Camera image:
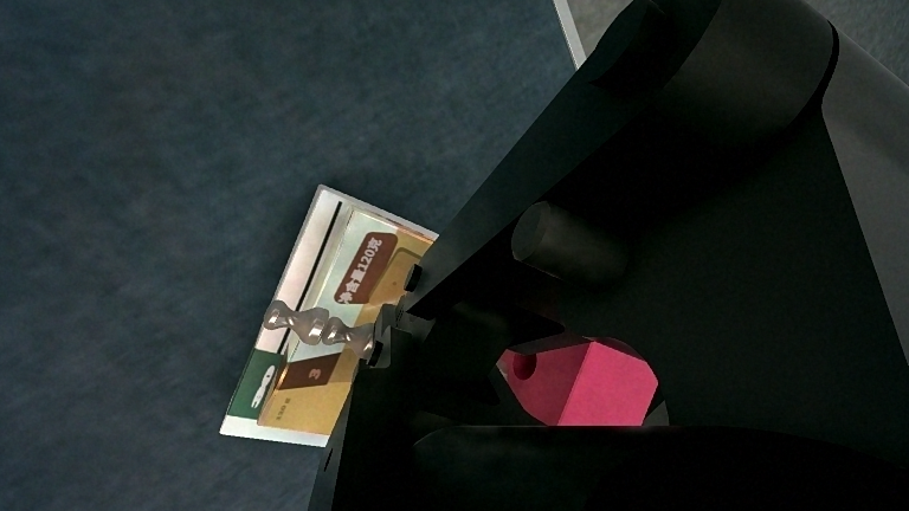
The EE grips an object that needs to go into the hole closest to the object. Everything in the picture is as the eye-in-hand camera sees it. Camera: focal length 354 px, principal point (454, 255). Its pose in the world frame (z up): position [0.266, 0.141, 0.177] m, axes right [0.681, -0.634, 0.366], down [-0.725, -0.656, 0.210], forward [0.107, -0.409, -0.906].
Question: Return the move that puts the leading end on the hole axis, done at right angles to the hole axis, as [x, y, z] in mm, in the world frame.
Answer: [8.3, 3.3, 5.0]

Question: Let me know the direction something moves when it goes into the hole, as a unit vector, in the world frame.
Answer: [0.37, -0.93, 0.00]

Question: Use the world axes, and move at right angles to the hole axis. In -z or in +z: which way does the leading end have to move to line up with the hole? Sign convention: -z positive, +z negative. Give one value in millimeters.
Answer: -5.0

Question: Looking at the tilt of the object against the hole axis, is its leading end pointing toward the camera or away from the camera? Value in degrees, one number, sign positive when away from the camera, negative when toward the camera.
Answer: -2

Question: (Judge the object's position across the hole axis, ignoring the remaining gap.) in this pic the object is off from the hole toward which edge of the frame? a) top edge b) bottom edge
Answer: b

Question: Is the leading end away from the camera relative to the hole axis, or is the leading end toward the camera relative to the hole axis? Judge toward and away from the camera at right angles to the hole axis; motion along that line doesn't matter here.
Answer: away

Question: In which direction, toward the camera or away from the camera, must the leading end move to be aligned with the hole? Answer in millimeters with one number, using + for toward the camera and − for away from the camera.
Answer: 7.7

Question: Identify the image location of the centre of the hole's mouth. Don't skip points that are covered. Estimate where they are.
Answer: (524, 362)

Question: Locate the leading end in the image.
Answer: (500, 376)

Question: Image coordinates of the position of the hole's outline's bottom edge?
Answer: (520, 380)

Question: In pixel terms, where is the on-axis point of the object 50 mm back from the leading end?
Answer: (369, 340)

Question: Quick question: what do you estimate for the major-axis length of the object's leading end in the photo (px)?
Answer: 31 px

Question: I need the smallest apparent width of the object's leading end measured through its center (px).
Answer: 17 px

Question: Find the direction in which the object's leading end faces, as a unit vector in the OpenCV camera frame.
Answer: [0.86, 0.35, 0.38]

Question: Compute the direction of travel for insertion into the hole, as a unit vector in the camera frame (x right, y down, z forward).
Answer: [0.84, 0.34, 0.42]

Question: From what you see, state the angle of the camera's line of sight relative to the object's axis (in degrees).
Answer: 55°

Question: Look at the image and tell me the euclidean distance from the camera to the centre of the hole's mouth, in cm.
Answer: 13.2 cm

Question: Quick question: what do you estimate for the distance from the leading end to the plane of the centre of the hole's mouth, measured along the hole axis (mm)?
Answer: 3.0 mm

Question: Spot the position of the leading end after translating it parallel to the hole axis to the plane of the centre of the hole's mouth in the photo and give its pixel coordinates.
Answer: (507, 377)
